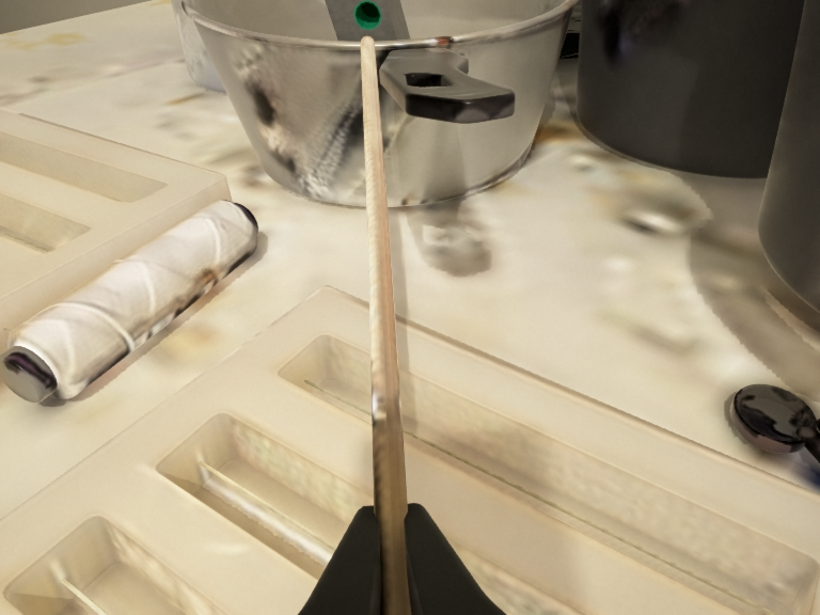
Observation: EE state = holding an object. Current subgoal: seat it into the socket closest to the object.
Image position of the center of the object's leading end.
(367, 42)

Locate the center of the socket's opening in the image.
(367, 15)

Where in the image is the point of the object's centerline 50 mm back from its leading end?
(370, 100)

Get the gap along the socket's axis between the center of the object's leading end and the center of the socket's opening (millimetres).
58.2 mm

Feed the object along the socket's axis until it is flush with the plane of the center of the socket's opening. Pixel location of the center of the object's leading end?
(383, 4)

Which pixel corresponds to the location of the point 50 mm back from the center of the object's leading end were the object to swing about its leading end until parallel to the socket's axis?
(347, 88)

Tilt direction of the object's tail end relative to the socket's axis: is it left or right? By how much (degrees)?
right, 8 degrees

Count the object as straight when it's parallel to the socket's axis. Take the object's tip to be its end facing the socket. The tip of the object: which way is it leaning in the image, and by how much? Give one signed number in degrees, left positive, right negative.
8°

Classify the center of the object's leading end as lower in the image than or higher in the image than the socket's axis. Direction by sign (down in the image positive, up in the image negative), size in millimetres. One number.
-4.7

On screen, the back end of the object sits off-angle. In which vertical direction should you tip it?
Up

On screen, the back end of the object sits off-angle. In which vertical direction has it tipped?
Down

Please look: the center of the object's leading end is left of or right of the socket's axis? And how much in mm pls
right, 7.2 mm
